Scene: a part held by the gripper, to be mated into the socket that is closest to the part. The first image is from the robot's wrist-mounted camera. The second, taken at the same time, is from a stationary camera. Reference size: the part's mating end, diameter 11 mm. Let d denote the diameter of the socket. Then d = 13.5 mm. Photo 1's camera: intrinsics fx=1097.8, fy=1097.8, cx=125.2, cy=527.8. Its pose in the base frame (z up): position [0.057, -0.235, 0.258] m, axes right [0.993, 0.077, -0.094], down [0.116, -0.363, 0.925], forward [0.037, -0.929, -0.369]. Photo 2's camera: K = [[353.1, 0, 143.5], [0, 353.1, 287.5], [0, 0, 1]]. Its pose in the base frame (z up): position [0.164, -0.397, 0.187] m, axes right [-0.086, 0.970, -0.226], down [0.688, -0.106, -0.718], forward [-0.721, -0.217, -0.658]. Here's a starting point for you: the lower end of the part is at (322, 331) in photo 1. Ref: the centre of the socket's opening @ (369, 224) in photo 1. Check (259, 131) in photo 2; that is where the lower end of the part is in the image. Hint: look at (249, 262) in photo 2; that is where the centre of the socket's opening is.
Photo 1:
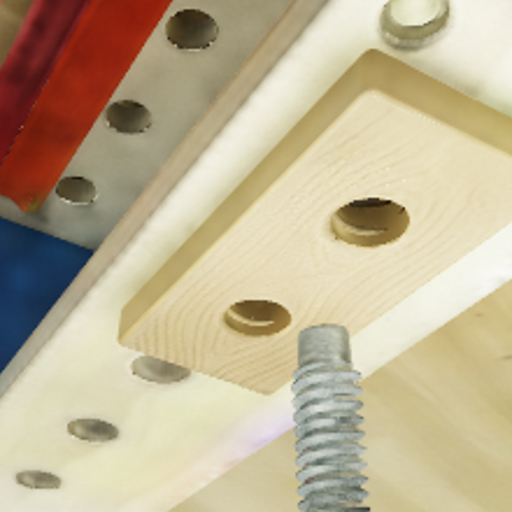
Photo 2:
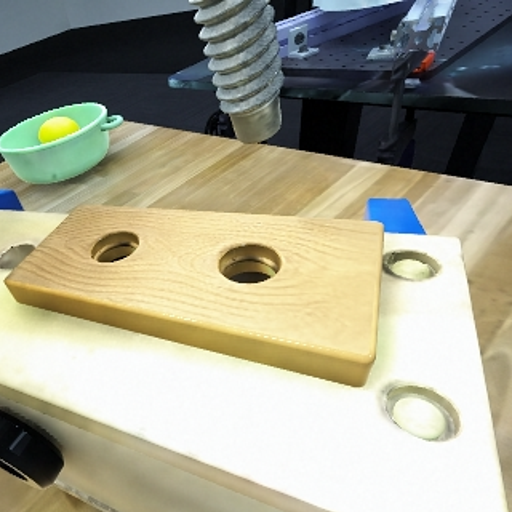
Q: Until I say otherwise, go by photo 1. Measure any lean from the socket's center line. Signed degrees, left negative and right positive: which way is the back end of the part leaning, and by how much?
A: +5°
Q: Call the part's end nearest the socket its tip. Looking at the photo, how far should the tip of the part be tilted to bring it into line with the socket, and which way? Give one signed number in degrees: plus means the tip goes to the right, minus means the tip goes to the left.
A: 5°
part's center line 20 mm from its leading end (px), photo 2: (233, 15)
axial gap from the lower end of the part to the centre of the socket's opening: 25.3 mm
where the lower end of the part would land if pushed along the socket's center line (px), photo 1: (326, 204)
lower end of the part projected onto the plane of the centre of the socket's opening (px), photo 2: (260, 237)
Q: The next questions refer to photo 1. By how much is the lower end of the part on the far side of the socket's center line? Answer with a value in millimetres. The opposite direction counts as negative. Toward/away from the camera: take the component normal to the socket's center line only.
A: -5.7
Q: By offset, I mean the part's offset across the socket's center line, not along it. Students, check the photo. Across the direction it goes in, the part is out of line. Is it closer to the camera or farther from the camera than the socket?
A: Closer
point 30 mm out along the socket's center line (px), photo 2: (243, 126)
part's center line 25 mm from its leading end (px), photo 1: (332, 480)
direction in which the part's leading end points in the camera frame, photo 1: [-0.03, -0.98, 0.17]
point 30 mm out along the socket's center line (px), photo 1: (367, 373)
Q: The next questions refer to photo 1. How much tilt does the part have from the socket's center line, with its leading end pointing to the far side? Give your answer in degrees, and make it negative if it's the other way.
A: -13
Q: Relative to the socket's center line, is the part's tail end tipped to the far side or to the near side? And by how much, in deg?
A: far side, 13°
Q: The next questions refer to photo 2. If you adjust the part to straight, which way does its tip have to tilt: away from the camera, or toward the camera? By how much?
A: Toward the camera, 9 degrees
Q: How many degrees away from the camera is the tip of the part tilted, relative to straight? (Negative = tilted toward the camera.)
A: 9°
